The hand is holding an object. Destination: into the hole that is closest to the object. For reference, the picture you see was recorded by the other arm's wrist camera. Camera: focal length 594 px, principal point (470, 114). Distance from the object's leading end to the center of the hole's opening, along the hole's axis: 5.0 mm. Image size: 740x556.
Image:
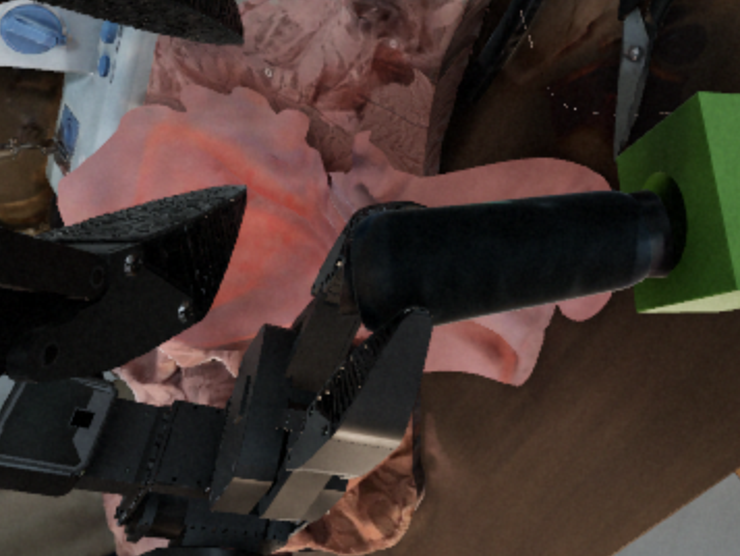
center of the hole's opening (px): (660, 221)
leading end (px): (656, 232)
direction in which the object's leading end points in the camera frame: [0.99, -0.12, 0.10]
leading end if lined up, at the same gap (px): (649, 221)
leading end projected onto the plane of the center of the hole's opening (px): (666, 232)
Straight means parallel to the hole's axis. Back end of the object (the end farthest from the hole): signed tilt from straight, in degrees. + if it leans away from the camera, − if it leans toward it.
7°
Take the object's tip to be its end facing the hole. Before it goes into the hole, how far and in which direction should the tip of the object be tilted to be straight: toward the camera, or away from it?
7° away from the camera
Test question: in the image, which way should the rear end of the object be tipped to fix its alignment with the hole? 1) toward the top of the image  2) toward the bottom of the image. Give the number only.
1
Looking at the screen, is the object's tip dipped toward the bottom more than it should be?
No
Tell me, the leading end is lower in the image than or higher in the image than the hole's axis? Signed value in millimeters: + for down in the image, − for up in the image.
4.6
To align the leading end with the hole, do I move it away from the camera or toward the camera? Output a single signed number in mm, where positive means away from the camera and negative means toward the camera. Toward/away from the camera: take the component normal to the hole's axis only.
5.1
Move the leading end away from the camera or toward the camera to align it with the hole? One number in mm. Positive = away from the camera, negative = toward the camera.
5.1
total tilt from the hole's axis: 11 deg
